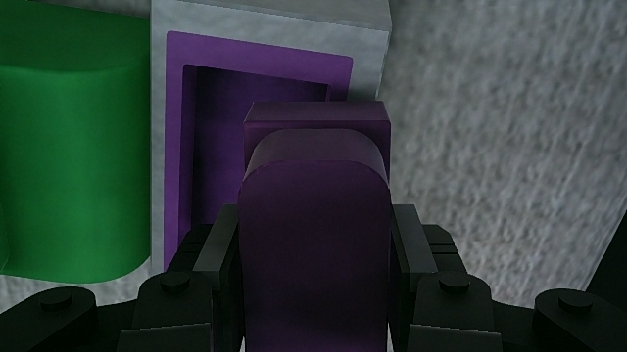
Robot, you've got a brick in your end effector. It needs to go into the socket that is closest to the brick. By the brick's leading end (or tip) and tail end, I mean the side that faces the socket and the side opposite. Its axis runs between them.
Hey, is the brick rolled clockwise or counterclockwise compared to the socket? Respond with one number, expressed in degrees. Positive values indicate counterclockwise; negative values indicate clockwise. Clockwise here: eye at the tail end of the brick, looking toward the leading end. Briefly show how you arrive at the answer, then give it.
Across its leading end, its midline runs from (257, 224) to (381, 224)
Matched to the socket, that would run from (257, 215) to (380, 233)
So it's rolled about 9° counterclockwise
Answer: 9

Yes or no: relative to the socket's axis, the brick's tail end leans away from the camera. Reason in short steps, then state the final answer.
Leading end at (319, 224)
30 mm back along its center line: (317, 284)
If it were straight, that would be at (314, 312)
The difference has a component of 25.3 px toward the camera
At about 3.51 px/mm, that's 25.3 / 3.51 = 7.2 mm
Its tail end leans asin(7.2 / 30) = 14° that way, so its leading end points away from the camera
Answer: no

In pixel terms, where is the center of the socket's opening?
(246, 190)

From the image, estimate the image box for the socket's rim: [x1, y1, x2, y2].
[176, 63, 332, 292]

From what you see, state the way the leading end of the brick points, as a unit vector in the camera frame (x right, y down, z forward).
[0.02, -0.34, 0.94]

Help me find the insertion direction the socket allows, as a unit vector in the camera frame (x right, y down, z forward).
[0.04, -0.56, 0.83]

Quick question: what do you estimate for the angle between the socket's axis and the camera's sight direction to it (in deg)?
36°

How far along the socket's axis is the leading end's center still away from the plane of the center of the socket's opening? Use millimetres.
8.4 mm

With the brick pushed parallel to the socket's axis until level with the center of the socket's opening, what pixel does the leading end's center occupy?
(320, 204)
